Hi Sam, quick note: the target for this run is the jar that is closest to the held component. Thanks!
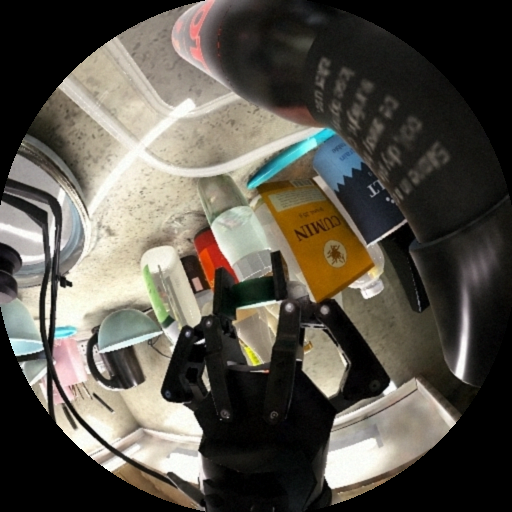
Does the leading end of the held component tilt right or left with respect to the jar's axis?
Right
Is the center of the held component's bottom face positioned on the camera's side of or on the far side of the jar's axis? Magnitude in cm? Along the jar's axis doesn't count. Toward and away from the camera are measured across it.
Unclear from this view: somewhere between 1.80 cm to the camera's side and 0.70 cm to the far side. A closer look or another angle would help.
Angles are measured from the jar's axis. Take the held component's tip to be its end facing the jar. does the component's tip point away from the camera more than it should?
yes
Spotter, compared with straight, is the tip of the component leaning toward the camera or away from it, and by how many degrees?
Away from the camera, 6°
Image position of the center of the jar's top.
[259, 274]
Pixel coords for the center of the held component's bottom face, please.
[257, 283]
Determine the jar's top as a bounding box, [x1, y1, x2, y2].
[239, 263, 278, 284]
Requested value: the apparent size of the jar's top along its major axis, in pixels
43 px
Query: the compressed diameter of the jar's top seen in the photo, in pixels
6 px
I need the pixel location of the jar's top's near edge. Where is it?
[258, 271]
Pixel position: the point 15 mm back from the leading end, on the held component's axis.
[261, 301]
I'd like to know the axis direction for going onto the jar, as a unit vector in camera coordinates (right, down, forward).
[-0.44, -0.86, 0.24]
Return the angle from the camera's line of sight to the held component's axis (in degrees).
79°
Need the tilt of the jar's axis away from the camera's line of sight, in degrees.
82°
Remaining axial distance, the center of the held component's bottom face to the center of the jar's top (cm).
0.62 cm
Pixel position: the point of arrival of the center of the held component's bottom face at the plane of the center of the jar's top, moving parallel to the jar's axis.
[253, 276]
